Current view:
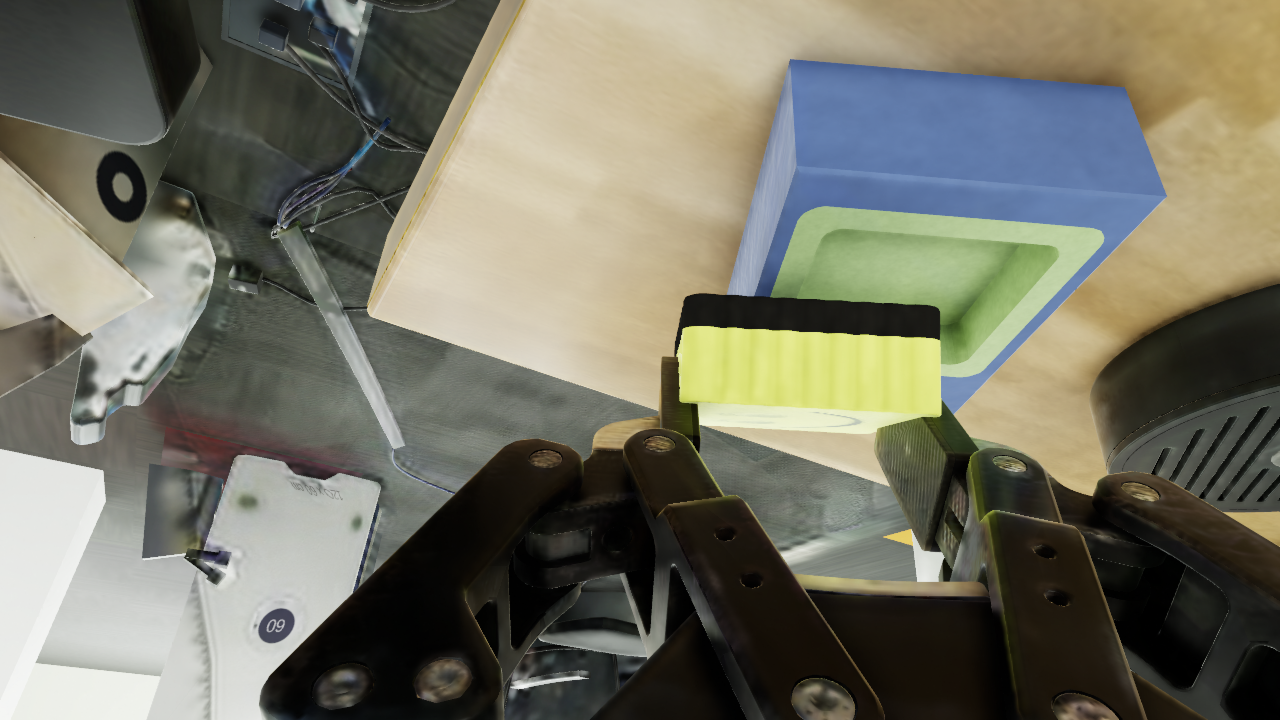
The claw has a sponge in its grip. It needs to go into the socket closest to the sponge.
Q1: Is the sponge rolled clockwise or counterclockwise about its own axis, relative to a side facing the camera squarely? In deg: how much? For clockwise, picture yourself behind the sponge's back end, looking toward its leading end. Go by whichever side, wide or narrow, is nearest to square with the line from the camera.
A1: 11° clockwise
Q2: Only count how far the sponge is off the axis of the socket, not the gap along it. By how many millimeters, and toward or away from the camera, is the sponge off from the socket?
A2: 14 mm toward the camera.
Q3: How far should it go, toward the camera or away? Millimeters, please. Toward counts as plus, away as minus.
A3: -14 mm
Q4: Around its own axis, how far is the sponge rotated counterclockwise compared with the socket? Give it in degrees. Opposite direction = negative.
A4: 2
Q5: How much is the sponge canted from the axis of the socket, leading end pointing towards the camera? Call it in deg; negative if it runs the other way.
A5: 19
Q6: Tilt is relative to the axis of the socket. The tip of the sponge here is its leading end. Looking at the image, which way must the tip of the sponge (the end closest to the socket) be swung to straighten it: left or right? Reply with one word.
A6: left
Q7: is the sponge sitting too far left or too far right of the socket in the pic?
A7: too far left
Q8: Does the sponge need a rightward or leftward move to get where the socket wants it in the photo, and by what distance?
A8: Rightward, 26 mm
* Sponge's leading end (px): (790, 326)
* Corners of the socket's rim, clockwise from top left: (826, 227), (1068, 246), (963, 365), (774, 351)
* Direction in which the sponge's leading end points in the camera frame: [0.06, -0.98, 0.17]
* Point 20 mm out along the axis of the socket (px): (913, 378)
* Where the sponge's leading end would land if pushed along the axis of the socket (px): (788, 284)
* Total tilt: 20°
